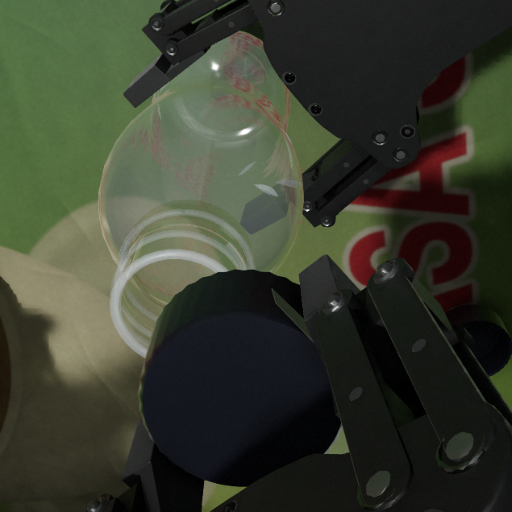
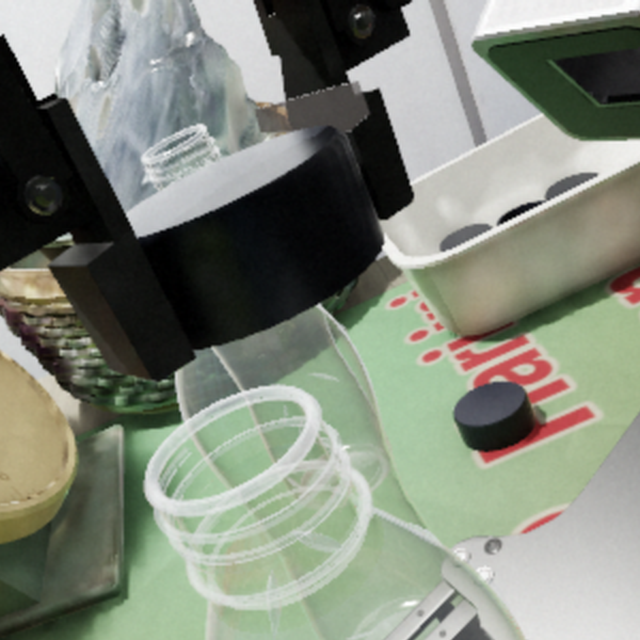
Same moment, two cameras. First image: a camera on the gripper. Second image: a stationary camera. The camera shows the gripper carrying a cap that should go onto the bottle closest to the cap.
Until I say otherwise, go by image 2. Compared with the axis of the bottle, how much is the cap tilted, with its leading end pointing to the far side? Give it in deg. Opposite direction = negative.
-4
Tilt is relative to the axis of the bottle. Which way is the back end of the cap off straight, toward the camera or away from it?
Away from the camera, by 4°.
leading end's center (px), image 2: [264, 285]
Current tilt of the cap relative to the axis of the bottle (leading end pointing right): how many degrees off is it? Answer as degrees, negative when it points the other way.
-2
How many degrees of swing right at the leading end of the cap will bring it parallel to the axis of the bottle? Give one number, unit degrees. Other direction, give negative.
2
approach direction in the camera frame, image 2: [0.43, 0.78, 0.46]
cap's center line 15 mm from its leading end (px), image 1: [243, 397]
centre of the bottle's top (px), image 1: [177, 313]
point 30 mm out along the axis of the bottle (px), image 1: [159, 393]
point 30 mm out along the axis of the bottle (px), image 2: [142, 295]
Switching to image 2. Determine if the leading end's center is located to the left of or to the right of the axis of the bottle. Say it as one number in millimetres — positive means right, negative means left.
17.7
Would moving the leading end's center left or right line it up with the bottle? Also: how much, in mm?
left, 17.7 mm
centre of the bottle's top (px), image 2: [227, 441]
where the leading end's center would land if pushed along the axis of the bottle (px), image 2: [319, 395]
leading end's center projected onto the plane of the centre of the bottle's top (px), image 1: [248, 299]
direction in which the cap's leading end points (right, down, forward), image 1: [0.02, -0.34, 0.94]
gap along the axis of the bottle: 22.2 mm
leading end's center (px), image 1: [244, 355]
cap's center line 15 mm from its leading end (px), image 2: [225, 198]
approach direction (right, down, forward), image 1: [0.04, -0.41, 0.91]
